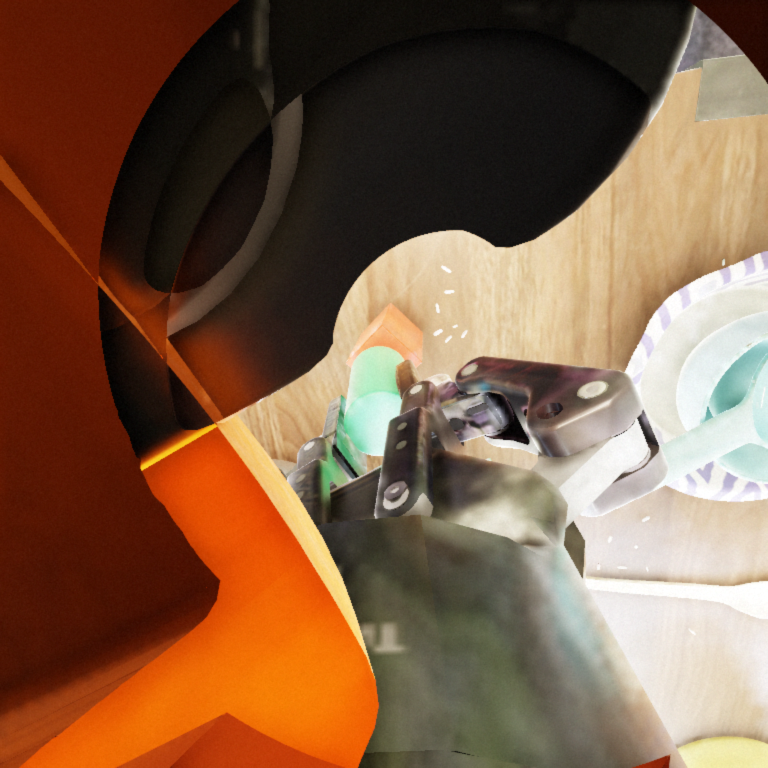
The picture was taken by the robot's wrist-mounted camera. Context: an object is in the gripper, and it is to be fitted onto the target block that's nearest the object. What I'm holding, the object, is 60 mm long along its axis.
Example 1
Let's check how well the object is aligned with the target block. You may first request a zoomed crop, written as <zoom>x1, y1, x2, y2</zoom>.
<zoom>320, 290, 480, 450</zoom>
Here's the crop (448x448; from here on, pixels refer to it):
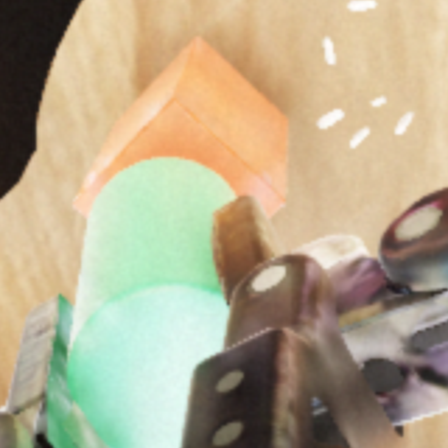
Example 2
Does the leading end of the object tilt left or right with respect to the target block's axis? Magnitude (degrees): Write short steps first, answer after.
Leading end at (165, 230)
50 mm back along its center line: (173, 352)
If it were straight, that would be at (132, 343)
The difference has a component of 41.1 px right
At about 6.85 px/mm, that's 41.1 / 6.85 = 6.0 mm
Its rear end leans asin(6.0 / 50) = 7° that way, so its leading end points left
Answer: left, 7 deg
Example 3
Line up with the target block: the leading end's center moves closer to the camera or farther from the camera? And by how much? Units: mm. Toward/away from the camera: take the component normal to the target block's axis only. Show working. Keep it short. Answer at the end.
Leading end at (165, 230), target block at (177, 203)
Gap along the axis ≈ 3.9 mm
Pushed straight on, it lands at (167, 223)
Its miss has a component of 21.3 px farther from the camera
Scale that way ≈ 5.08 px/mm
Offset = 21.3 / 5.08 = 4.2 mm
Answer: closer, 4.2 mm
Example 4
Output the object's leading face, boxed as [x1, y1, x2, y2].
[87, 156, 244, 300]
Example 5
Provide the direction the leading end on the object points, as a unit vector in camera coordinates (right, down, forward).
[-0.03, -0.38, 0.92]
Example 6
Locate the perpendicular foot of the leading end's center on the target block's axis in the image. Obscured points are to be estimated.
(176, 210)
